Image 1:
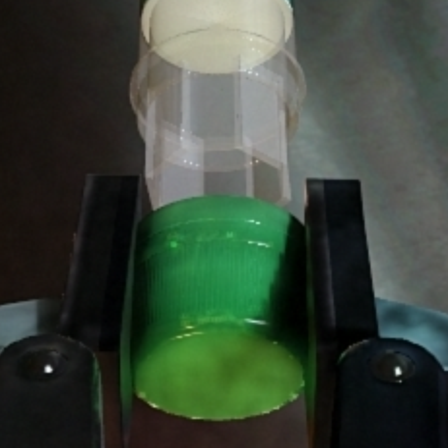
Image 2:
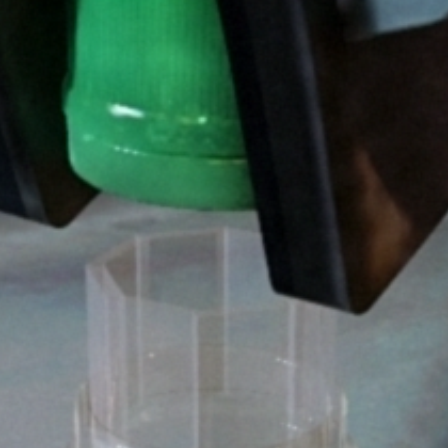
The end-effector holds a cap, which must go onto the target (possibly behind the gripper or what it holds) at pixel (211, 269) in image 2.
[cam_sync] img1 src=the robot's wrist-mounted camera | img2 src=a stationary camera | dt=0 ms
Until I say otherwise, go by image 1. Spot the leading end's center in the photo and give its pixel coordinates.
(219, 248)
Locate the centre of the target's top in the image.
(218, 188)
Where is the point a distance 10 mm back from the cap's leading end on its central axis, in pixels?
(219, 311)
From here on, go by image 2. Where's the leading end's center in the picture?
(224, 162)
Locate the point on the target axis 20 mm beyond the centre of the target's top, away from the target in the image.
(211, 32)
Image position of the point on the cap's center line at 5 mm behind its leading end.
(225, 103)
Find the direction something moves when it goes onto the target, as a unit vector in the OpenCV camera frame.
[-0.03, 0.92, 0.38]
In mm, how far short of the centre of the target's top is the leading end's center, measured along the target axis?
8.8 mm
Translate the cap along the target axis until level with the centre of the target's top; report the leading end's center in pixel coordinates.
(224, 262)
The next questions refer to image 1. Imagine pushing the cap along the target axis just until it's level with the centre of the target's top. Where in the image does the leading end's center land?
(219, 197)
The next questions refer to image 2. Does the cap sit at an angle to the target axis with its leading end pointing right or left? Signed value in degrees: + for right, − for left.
-1
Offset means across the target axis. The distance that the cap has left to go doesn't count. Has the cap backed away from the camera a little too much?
Yes
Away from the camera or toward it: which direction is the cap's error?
Away from the camera.
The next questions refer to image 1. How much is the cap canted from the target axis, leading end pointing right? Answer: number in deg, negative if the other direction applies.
1
